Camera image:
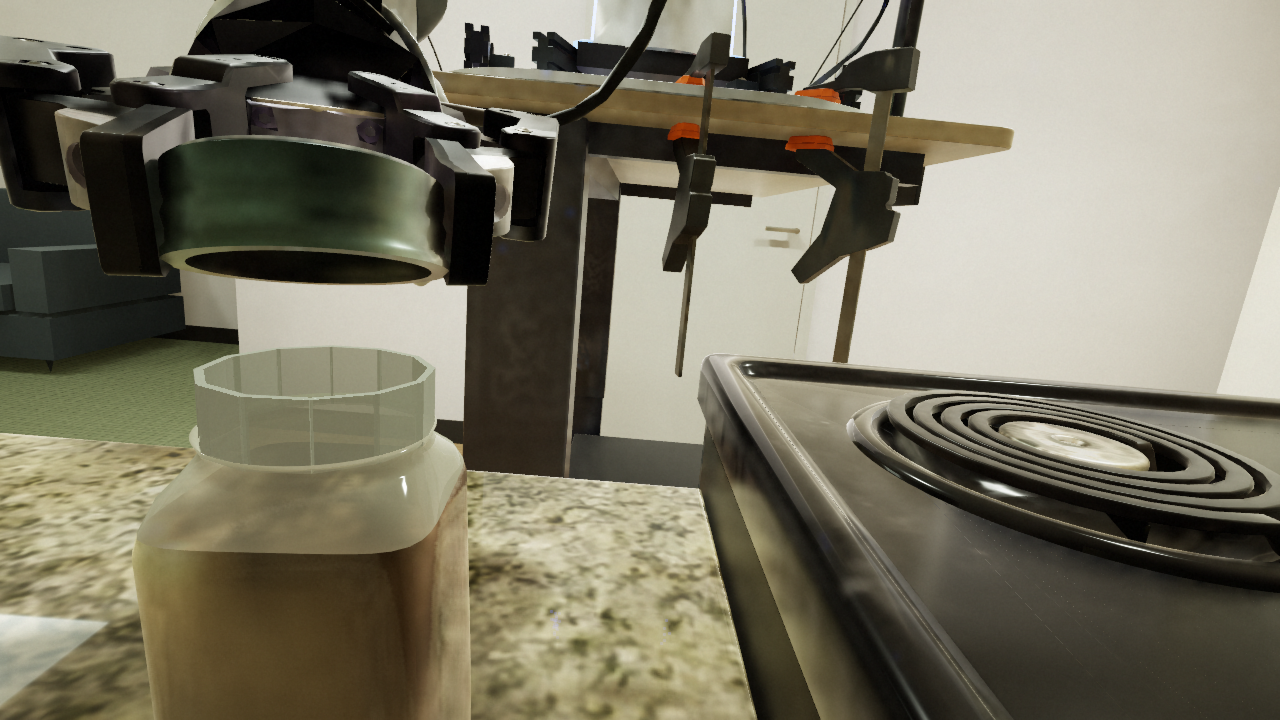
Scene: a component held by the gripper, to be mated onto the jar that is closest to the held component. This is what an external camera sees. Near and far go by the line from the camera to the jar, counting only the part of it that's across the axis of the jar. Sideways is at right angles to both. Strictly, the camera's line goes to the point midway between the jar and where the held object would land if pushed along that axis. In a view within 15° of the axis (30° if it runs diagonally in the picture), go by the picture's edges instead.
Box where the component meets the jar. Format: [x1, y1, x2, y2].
[100, 20, 550, 470]
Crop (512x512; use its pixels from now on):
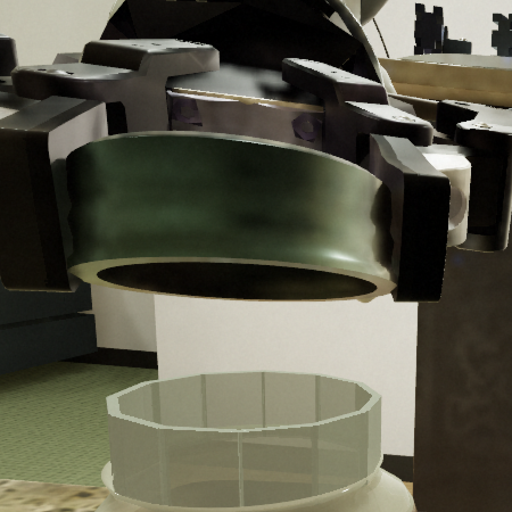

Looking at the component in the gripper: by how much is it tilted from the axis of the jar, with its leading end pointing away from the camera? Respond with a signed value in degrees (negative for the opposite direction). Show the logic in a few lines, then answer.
If it were straight, the component would be seen about 84° from end-on
It's seen about 98° from end-on
Its back end leans 98 - 84 = 14° further from the camera, so its leading end points nearer to the camera
Answer: -14

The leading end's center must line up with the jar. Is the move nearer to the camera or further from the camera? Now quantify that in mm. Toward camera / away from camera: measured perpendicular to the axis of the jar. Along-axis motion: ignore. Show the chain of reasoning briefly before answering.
Leading end at (249, 285), jar at (253, 396)
Gap along the axis ≈ 17.8 mm
Pushed straight on, it lands at (252, 396)
Its miss has a component of 0.3 px nearer to the camera
Scale that way ≈ 1.55 px/mm
Offset = 0.3 / 1.55 = 0.2 mm
Answer: Further, 0.2 mm
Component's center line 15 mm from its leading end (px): (246, 188)
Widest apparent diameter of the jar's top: 274 px
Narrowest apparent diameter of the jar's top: 61 px
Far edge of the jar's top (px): (252, 370)
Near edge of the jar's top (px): (254, 431)
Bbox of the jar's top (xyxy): [106, 370, 380, 432]
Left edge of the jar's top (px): (105, 400)
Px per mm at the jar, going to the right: 7.0
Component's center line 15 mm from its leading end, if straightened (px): (246, 184)
